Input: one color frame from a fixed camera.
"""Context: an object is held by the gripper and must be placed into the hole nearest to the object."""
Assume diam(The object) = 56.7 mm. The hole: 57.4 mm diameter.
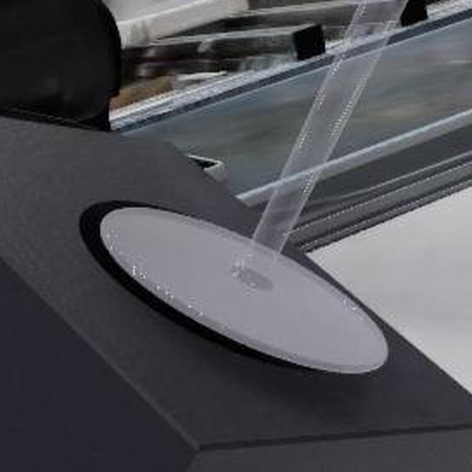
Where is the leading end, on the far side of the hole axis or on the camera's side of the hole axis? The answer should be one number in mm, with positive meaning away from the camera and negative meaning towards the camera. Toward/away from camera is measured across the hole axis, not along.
-7.9
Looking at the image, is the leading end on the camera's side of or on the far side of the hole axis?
camera's side
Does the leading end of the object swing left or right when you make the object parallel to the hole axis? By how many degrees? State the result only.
left, 2°
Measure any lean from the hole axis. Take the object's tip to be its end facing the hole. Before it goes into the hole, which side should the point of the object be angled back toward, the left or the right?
It should be angled back toward the left.
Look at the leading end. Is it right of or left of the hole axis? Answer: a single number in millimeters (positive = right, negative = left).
4.4
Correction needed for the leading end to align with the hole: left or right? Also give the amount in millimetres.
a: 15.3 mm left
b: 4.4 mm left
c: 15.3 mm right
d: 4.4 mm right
b
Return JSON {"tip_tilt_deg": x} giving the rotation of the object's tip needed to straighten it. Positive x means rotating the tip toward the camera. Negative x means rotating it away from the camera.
{"tip_tilt_deg": -3}
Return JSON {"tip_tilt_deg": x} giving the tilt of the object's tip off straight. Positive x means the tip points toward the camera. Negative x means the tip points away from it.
{"tip_tilt_deg": 3}
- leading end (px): (244, 290)
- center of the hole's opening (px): (221, 282)
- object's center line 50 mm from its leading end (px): (370, 31)
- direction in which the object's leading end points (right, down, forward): [-0.41, 0.82, 0.40]
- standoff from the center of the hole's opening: 3.4 mm
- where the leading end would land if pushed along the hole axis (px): (235, 306)
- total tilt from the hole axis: 3°
